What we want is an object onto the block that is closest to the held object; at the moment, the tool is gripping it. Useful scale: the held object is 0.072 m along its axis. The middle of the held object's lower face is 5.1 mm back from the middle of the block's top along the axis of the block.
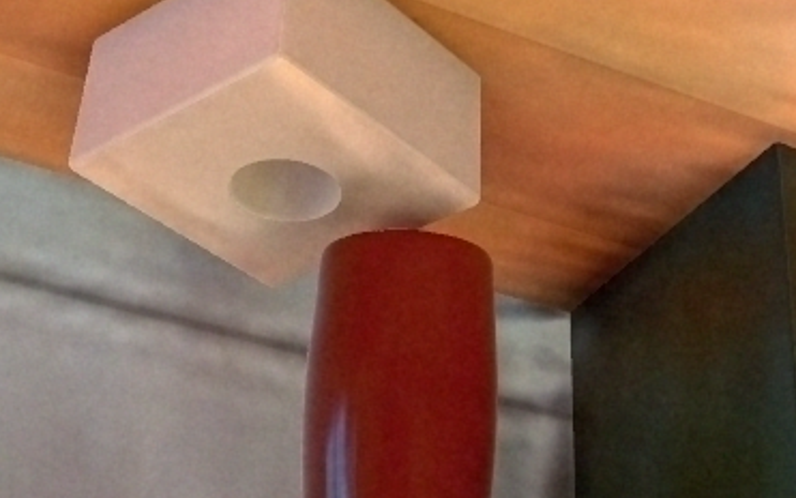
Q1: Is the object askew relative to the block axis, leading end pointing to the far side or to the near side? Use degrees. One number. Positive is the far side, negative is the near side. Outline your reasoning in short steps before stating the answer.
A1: If it were straight, the object would be seen about 59° from end-on
It's seen about 70° from end-on
Its back end leans 70 - 59 = 11° to the far side, so its leading end points to the near side
So: -11
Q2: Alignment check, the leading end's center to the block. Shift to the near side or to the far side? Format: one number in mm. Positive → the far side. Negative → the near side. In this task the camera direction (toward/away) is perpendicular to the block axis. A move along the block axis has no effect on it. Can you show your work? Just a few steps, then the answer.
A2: Leading end at [407, 258], block at [275, 187]
Gap along the axis ≈ 5.1 mm
Pushed straight on, it lands at [408, 214]
Its miss has a component of 17.4 px to the far side
Scale that way ≈ 5.43 px/mm
Offset = 17.4 / 5.43 = 3.2 mm
So: -3.2
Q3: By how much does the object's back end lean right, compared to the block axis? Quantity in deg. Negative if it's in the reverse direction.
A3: 0
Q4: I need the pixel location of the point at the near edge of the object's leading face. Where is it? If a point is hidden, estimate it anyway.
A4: [413, 226]
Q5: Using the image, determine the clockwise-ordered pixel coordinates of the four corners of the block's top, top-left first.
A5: [62, 168], [278, 56], [484, 205], [272, 291]
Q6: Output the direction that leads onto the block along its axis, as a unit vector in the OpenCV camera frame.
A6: [0.04, -0.79, 0.62]
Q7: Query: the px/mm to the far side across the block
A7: 5.5
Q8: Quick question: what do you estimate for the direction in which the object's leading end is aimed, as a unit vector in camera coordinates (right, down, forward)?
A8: [0.04, -0.89, 0.46]
